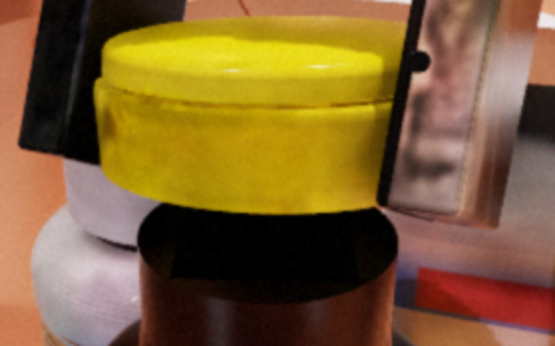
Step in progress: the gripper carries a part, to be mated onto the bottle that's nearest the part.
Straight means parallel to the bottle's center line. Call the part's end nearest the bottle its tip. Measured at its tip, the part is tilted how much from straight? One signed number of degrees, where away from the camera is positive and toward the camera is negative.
-9°
